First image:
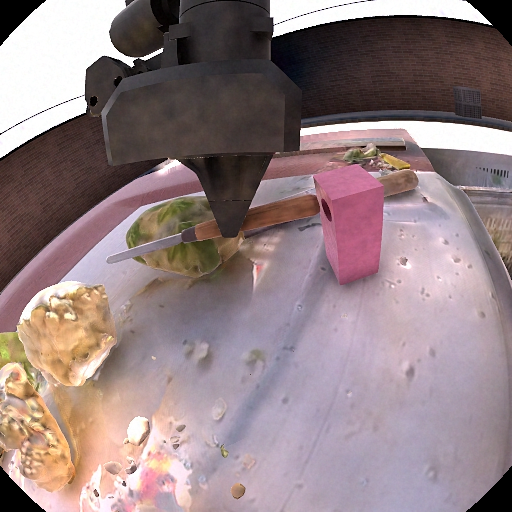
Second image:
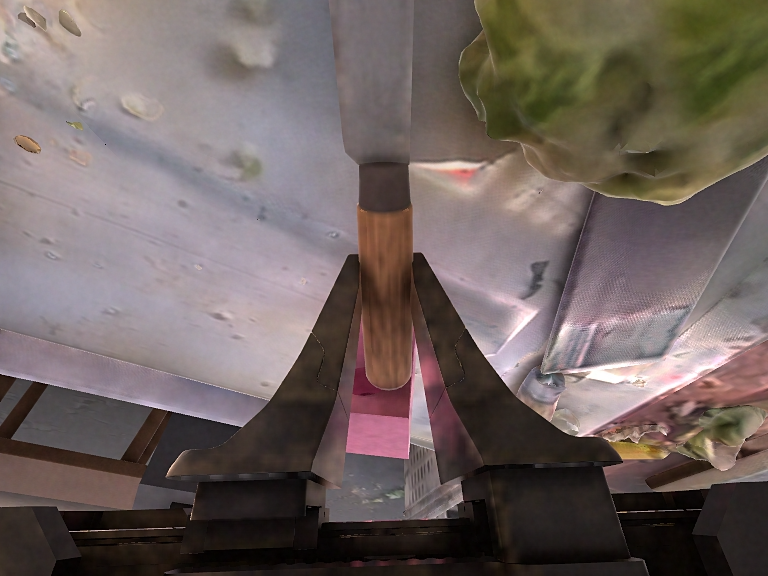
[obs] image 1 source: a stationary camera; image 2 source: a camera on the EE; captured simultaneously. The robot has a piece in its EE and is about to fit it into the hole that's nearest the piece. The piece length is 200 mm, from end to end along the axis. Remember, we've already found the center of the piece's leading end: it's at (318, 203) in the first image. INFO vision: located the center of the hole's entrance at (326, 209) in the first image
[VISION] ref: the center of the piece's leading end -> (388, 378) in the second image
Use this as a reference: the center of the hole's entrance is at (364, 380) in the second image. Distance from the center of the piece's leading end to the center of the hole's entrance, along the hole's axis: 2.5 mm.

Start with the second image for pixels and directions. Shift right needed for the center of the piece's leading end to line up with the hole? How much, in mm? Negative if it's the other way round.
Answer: -12

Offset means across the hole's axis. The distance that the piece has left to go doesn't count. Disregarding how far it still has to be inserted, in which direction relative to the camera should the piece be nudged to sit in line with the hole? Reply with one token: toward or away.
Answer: away

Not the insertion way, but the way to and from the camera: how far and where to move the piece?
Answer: 2 mm farther from the camera

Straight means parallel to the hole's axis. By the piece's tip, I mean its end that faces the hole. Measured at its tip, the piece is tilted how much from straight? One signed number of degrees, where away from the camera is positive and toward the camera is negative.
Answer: +5°

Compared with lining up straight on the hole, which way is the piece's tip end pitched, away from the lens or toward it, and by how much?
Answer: Away from the lens, 5°

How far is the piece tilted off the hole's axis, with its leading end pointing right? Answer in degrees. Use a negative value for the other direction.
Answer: -1
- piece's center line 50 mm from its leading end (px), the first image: (254, 218)
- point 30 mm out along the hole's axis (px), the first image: (287, 221)
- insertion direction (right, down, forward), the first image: [0.95, -0.30, -0.14]
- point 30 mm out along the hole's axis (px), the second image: (359, 339)
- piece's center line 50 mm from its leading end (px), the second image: (386, 308)
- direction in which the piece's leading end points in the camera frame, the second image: [0.02, 0.72, 0.70]
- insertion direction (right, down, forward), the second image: [0.04, 0.77, 0.64]
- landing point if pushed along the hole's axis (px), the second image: (388, 382)
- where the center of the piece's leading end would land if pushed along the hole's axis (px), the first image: (321, 202)

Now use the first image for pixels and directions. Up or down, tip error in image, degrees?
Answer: Down 4°

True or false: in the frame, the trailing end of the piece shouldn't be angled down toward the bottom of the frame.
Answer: False

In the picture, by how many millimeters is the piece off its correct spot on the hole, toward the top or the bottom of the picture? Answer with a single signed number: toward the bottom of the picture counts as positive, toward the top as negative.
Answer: -6 mm

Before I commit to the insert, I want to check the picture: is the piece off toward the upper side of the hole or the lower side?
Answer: It's off toward the upper side in the picture.
